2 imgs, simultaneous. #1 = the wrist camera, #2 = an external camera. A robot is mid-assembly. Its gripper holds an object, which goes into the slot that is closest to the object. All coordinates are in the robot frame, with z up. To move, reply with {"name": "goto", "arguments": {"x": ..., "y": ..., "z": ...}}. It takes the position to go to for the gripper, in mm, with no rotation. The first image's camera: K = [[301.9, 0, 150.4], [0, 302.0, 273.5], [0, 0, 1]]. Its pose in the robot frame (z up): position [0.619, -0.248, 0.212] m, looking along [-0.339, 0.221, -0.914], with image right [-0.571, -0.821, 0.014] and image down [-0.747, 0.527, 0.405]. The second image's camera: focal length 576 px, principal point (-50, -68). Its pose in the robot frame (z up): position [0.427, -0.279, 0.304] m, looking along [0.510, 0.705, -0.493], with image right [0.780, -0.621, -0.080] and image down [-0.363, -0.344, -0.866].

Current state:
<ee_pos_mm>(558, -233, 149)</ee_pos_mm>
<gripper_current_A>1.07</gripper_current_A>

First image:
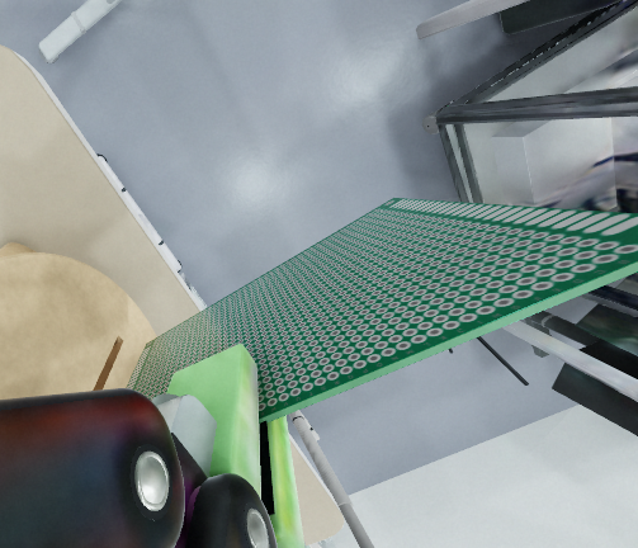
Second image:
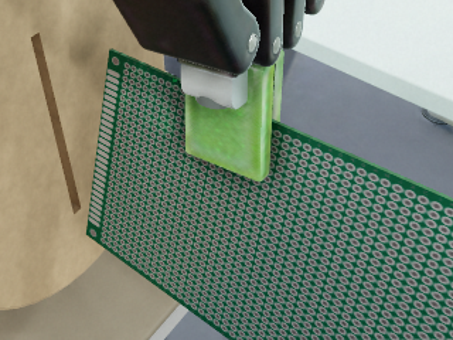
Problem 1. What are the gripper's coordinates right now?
(558, -233, 149)
